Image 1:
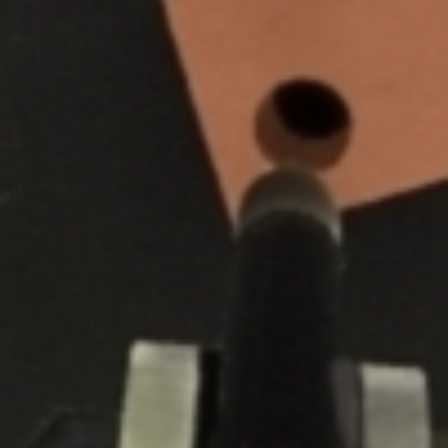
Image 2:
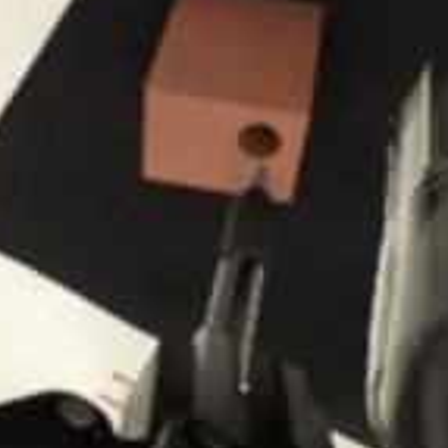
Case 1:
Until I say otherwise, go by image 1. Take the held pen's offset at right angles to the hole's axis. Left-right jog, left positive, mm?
-1 mm
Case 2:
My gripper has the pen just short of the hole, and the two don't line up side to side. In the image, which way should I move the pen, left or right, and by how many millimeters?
Right, 1 mm
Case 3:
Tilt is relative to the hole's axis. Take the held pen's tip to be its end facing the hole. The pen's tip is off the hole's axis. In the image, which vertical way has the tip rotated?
Up
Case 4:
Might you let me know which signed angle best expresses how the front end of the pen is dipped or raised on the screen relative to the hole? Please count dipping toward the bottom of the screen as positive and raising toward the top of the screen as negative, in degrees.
-5°
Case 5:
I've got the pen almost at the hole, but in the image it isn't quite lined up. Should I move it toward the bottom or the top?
top
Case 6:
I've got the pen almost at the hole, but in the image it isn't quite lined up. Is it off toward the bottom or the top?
bottom
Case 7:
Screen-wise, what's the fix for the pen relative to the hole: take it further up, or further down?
Take it further up on the screen.
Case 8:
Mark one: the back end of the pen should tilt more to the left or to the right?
left
